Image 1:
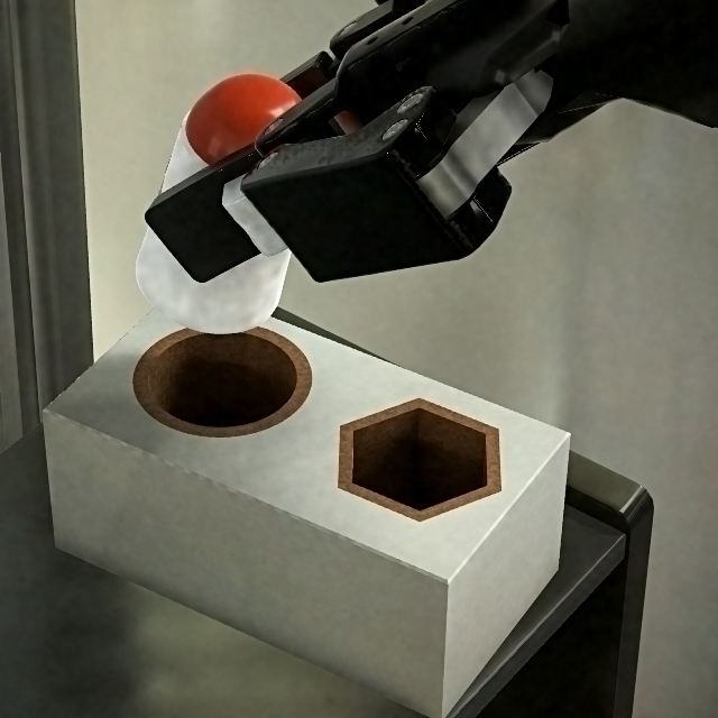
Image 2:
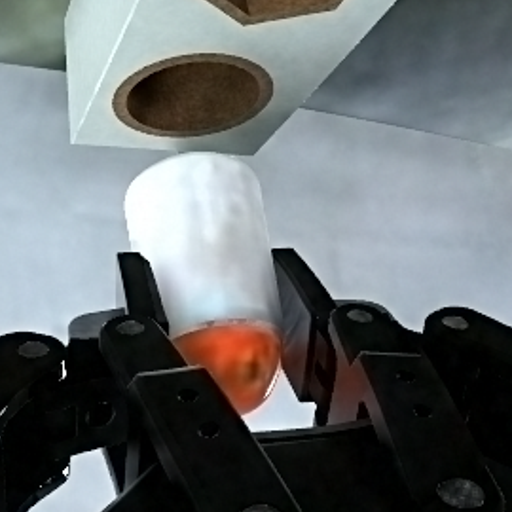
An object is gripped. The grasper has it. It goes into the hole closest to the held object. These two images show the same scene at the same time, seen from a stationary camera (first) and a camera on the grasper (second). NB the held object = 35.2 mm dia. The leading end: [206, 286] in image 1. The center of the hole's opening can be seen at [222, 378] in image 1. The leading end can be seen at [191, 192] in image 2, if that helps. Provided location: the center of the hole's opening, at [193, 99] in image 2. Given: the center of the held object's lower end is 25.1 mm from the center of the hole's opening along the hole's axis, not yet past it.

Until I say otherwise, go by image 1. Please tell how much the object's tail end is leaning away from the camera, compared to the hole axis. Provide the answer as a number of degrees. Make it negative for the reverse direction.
-6
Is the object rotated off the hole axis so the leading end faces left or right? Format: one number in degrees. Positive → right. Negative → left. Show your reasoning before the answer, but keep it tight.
Leading end at [206, 286]
50 mm back along its center line: [254, 127]
If it were straight, that would be at [199, 110]
The difference has a component of 53.7 px right
At about 4.46 px/mm, that's 53.7 / 4.46 = 12.0 mm
Its tail end leans asin(12.0 / 50) = 14° that way, so its leading end points left
=> -14
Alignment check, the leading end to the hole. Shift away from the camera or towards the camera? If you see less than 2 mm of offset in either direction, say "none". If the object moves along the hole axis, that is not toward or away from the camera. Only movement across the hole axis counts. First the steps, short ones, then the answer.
Image 1: leading end at [206, 286], hole at [222, 378]
Image 2: leading end at [191, 192], hole at [193, 99]
Let g be the gap along the axis, d the offset away from image 1's camera, and s the offset to the right in image 1
s ≈ -3.2 mm
In image 1 it looks 22.0 mm out along the axis: 0.77 g + 0.64 d = 22.0
In image 2 it looks -3.7 mm across the axis (right is positive): -0.98 d - 0.18 s = -3.7
Solving: g = 24.9 mm, d = 4.4 mm
=> towards
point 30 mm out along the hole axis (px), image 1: [219, 280]
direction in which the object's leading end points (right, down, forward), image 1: [-0.26, 0.69, 0.67]
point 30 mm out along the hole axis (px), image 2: [207, 202]
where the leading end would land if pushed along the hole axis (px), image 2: [181, 108]
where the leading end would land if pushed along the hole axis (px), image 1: [209, 367]
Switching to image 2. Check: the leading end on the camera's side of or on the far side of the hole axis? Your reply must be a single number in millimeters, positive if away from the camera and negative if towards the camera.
+3.9
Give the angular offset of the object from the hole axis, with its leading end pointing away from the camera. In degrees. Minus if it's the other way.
+15
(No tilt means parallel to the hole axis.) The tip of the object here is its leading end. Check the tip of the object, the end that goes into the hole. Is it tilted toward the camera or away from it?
Away from it
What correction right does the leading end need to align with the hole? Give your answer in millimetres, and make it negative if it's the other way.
+3.7
